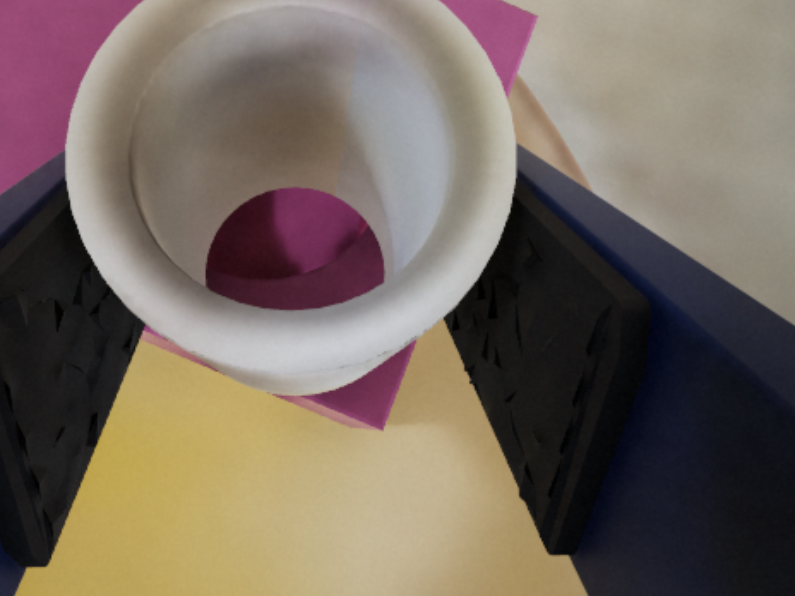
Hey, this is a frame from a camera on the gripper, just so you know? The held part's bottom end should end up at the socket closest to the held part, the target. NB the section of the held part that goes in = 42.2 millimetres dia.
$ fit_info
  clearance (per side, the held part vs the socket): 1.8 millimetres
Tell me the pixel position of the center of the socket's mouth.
(262, 157)
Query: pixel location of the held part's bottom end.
(295, 271)
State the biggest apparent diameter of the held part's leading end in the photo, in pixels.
246
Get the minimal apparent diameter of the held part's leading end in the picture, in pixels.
237
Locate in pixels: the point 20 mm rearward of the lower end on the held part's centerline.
(294, 235)
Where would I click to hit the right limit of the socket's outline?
(386, 174)
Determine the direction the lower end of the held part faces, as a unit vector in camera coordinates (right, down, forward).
[0.00, 0.19, 0.98]
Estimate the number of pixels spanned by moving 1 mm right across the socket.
5.5
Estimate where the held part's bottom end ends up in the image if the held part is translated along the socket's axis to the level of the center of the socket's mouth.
(293, 276)
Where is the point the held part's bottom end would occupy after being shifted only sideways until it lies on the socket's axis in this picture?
(262, 148)
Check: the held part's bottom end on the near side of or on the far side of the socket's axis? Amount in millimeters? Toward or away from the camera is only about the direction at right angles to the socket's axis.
21.5 mm to the near side
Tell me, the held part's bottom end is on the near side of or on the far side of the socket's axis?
Near side
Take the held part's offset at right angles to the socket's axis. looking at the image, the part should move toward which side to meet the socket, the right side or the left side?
the left side
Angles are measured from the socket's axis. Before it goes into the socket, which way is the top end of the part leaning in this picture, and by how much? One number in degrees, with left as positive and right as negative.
4°
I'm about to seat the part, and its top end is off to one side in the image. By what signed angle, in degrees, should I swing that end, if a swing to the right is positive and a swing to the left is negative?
4°
